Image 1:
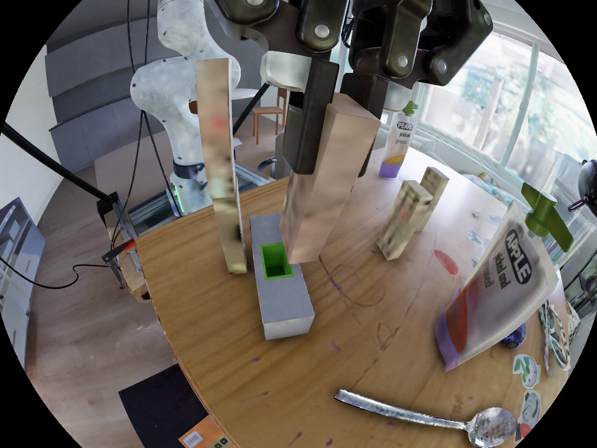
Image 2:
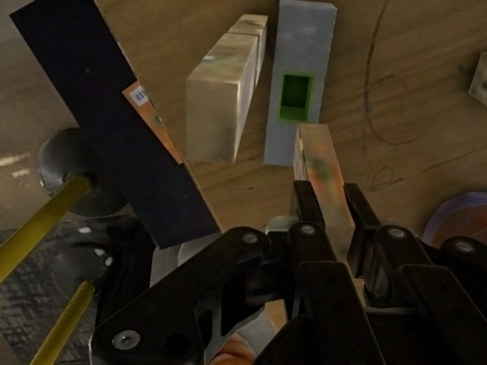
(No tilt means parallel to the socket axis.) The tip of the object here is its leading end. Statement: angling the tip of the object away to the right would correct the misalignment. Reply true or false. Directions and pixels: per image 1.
true
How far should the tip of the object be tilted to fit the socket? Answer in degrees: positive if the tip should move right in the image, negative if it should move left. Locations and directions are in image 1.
+6.0°
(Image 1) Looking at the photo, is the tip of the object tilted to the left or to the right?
To the left.
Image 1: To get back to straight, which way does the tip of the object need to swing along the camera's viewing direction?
Toward the camera
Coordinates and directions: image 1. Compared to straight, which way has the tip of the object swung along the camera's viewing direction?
Away from the camera
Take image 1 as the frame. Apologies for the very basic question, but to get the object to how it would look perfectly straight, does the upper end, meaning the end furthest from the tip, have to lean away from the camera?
Yes
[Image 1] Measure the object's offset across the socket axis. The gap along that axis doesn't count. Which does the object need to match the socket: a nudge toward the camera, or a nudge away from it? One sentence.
It needs a nudge away from the camera.
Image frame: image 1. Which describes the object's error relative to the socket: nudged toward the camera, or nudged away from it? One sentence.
It's nudged toward the camera.
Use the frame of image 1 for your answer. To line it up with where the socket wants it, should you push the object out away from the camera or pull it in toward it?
Push out
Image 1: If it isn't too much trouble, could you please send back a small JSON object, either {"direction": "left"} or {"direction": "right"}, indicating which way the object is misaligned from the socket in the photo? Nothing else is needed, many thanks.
{"direction": "right"}
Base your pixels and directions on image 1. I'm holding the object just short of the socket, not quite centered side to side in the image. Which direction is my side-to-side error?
Rightward.
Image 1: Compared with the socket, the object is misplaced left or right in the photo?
Right
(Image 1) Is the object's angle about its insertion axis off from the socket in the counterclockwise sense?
Yes.
